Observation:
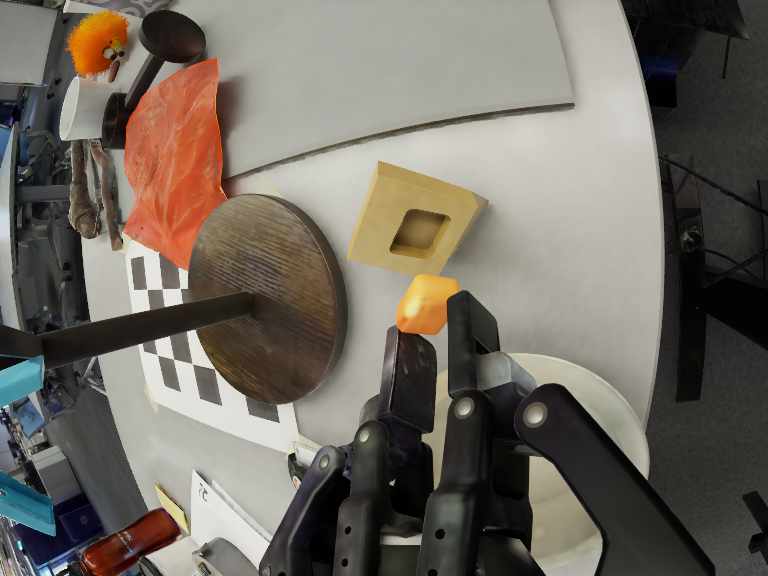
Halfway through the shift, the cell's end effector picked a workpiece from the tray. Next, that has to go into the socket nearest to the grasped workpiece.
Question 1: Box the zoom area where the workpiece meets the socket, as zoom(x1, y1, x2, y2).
zoom(330, 170, 510, 350)
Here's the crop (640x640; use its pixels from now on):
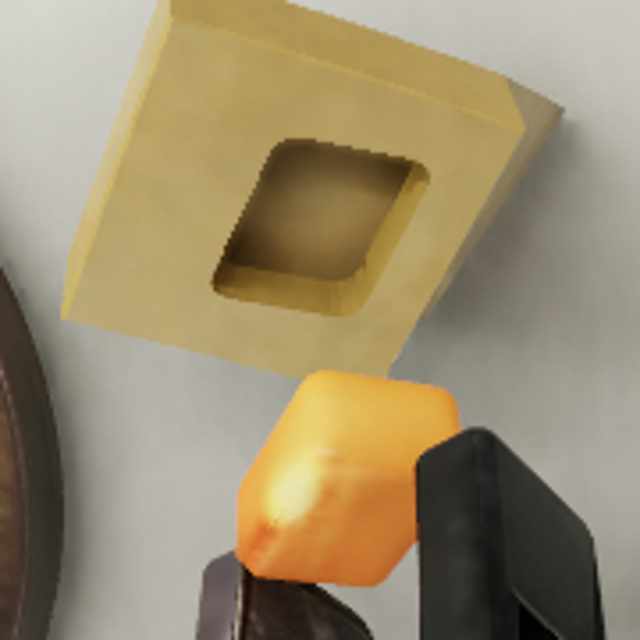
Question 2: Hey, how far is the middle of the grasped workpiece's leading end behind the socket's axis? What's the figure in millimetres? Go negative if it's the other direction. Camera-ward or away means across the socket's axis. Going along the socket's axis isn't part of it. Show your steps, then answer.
Leading end at (340, 435), socket at (318, 231)
Gap along the axis ≈ 32.6 mm
Pushed straight in, it lands at (315, 247)
Its miss has a component of 15.1 px away from the viewer
Scale that way ≈ 6.71 px/mm
Offset = 15.1 / 6.71 = 2.3 mm
Answer: 2.3
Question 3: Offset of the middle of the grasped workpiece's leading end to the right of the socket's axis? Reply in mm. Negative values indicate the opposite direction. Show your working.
Leading end at (340, 435), socket at (318, 231)
Gap along the axis ≈ 32.6 mm
Pushed straight in, it lands at (315, 247)
Its miss has a component of 5.0 px to the left
Scale that way ≈ 8.29 px/mm
Offset = 5.0 / 8.29 = 0.6 mm
Answer: -0.6
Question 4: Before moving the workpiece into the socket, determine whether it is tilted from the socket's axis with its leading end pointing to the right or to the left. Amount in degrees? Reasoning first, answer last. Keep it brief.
Leading end at (340, 435)
10 mm back along its center line: (349, 512)
If it were straight, that would be at (349, 507)
The difference has a component of 1.0 px to the left
At about 10.3 px/mm, that's 1.0 / 10.3 = 0.1 mm
Its back end leans asin(0.1 / 10) = 1° that way, so its leading end points to the right
Answer: right, 1°
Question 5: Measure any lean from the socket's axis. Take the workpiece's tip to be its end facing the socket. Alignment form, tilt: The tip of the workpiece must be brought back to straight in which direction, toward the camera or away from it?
The tip must be brought back 5° away from the camera.
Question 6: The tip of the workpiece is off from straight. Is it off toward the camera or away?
toward
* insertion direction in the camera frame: [-0.01, -0.69, 0.72]
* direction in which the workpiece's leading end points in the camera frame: [-0.01, -0.75, 0.67]
